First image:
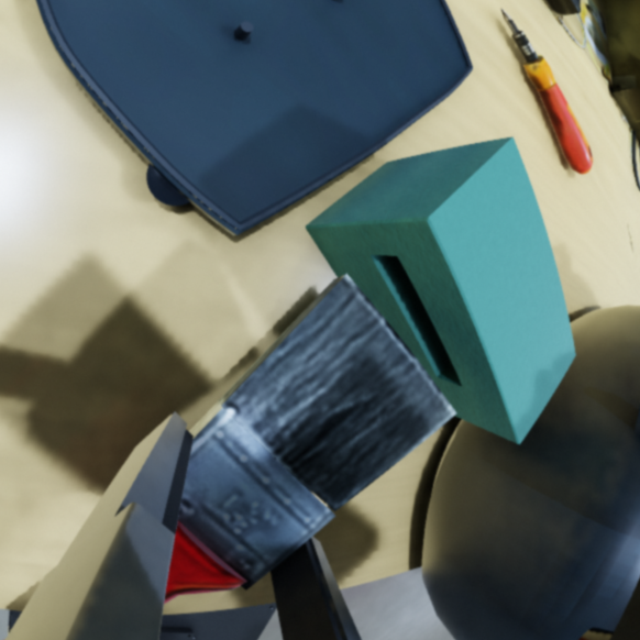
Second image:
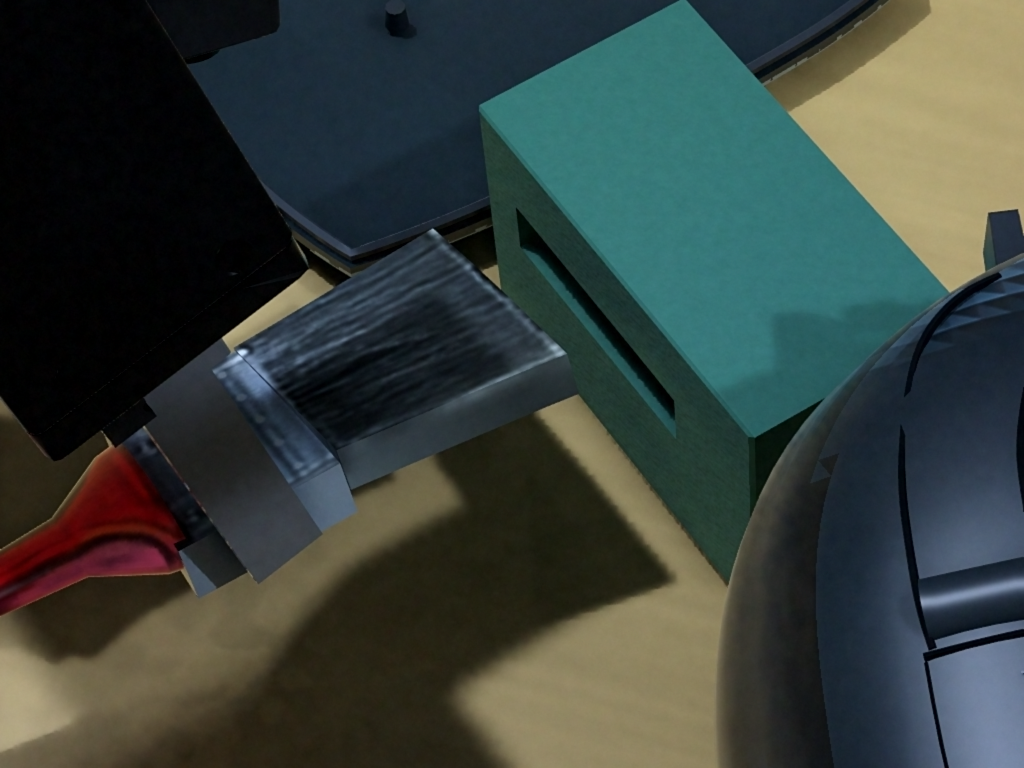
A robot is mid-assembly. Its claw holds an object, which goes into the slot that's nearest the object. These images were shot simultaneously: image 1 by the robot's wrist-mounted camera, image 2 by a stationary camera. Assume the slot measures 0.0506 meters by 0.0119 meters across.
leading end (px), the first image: (399, 347)
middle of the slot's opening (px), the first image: (421, 325)
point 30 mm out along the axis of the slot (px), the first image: (352, 398)
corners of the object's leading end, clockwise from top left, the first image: (335, 278), (348, 272), (457, 412), (438, 408)
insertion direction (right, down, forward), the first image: [0.71, -0.66, 0.25]
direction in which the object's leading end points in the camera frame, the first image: [0.72, -0.66, 0.23]
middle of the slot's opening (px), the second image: (594, 320)
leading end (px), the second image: (505, 307)
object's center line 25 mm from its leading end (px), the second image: (381, 377)
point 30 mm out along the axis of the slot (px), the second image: (447, 401)
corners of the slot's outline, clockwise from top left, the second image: (515, 205), (674, 399), (676, 439), (520, 246)
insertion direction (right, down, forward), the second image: [0.85, -0.47, 0.25]
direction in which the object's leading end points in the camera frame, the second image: [0.85, -0.48, 0.24]
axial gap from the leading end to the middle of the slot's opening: 13.7 mm
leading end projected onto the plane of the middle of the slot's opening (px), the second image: (572, 271)
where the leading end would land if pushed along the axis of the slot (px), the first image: (430, 313)
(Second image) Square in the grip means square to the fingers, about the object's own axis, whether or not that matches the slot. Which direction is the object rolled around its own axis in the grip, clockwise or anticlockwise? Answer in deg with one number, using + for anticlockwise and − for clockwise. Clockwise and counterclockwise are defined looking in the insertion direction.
+4
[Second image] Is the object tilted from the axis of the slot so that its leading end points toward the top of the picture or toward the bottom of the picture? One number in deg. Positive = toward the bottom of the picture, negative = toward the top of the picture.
-1
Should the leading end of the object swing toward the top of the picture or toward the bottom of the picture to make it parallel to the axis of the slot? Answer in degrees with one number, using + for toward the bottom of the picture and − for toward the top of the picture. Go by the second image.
+1
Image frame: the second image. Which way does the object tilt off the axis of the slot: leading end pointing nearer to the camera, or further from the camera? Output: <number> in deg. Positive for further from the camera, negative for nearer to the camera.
-1
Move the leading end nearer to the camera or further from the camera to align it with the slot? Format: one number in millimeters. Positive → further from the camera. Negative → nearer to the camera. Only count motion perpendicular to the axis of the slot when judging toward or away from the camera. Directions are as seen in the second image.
+2.7
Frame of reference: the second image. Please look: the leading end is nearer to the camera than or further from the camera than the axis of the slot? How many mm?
2.7 mm nearer
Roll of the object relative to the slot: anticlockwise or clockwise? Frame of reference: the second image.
anticlockwise
